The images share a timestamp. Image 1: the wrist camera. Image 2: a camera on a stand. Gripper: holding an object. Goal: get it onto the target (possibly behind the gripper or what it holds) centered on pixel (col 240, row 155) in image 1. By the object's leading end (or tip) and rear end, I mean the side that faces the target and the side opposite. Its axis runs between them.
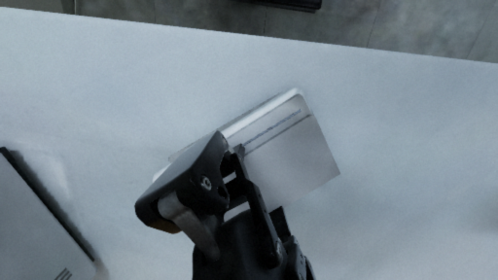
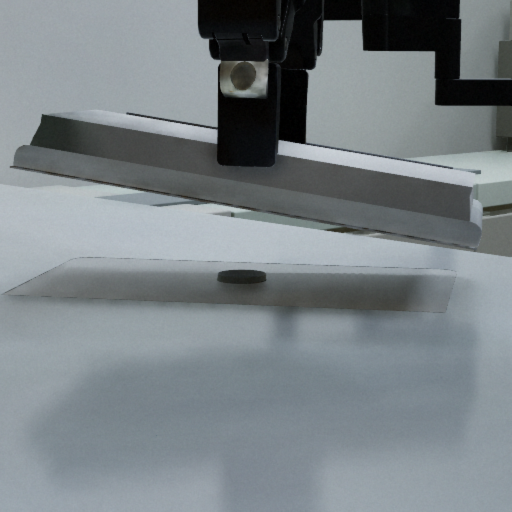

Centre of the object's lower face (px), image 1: [247, 168]
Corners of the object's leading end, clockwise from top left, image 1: [149, 176], [296, 83], [334, 161], [207, 238]
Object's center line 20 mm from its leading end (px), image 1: [249, 177]
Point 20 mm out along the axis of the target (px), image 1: [239, 162]
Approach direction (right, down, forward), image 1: [0.00, -0.35, 0.94]
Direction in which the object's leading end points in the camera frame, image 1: [-0.12, -0.25, 0.96]
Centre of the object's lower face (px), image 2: [260, 195]
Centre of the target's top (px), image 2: [240, 281]
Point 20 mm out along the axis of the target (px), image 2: [240, 233]
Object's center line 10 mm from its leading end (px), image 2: [264, 171]
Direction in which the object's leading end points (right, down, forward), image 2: [-0.15, 0.97, 0.17]
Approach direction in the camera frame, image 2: [0.00, 0.99, 0.16]
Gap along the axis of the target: 37 mm
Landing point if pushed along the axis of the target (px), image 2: [260, 284]
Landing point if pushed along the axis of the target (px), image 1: [247, 154]

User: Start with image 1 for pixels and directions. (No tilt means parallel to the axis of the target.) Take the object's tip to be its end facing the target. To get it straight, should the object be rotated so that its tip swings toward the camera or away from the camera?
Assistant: Toward the camera

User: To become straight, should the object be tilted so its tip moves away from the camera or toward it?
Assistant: It should be tilted so its tip moves toward the camera.

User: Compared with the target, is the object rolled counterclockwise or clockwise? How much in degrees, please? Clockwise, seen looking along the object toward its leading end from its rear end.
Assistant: Counterclockwise, 1 degree

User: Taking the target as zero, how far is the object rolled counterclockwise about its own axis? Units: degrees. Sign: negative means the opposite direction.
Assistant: 1

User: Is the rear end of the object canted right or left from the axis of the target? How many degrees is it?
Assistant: Right, 6 degrees

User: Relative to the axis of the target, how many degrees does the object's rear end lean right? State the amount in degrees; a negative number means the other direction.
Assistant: 6

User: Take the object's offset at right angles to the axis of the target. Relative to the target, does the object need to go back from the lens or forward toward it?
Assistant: Back from the lens, 2 mm.

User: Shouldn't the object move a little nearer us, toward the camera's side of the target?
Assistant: No

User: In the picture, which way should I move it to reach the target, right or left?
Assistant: left
